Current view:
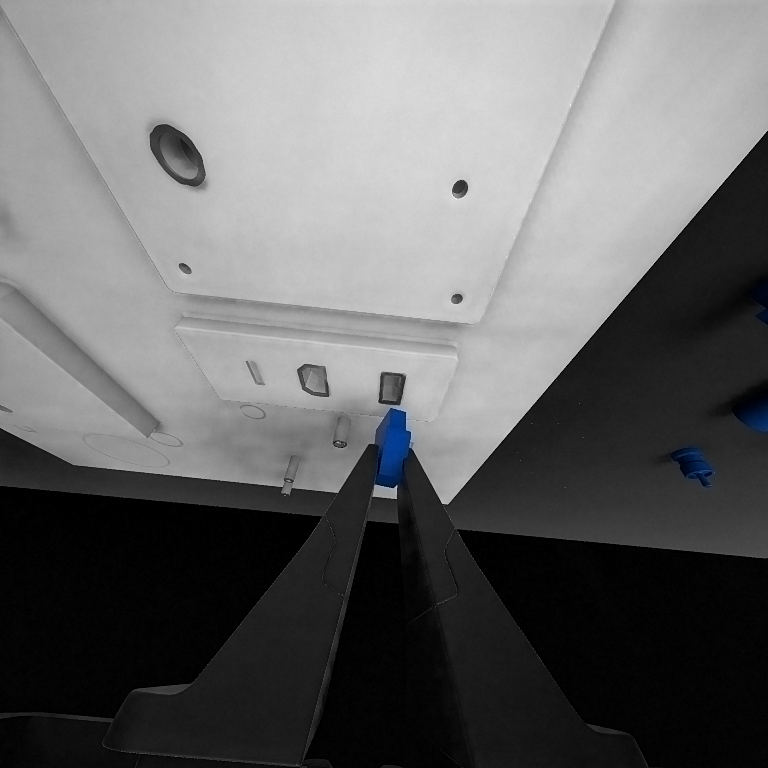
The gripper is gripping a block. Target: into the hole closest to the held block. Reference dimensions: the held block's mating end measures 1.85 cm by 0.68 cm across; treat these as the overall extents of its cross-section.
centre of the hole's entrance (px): (391, 389)
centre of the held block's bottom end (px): (390, 421)
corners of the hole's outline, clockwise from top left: (385, 375), (401, 377), (397, 402), (382, 401)
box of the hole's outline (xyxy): [382, 375, 401, 402]
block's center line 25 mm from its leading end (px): (386, 478)
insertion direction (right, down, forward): [0.08, -0.76, 0.65]
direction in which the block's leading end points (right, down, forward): [0.07, -0.74, 0.67]
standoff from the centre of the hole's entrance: 18.0 mm
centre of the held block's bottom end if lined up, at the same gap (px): (388, 422)
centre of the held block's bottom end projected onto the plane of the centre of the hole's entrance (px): (392, 389)
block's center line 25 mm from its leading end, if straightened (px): (386, 479)
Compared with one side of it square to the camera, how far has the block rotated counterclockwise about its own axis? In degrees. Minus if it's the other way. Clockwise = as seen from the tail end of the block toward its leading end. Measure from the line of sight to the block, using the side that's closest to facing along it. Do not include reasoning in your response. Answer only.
-19
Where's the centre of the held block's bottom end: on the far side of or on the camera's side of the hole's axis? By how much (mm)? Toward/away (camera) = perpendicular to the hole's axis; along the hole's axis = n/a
camera's side, 0.5 mm
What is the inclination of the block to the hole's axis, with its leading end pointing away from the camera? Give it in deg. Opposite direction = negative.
2
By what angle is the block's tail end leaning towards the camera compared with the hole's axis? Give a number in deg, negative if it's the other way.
2
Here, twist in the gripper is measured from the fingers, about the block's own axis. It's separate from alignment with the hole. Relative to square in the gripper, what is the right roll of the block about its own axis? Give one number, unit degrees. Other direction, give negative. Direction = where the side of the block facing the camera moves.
14
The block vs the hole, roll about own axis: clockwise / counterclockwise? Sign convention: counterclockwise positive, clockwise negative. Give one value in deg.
-16
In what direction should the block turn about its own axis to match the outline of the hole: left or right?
left
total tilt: 2 degrees
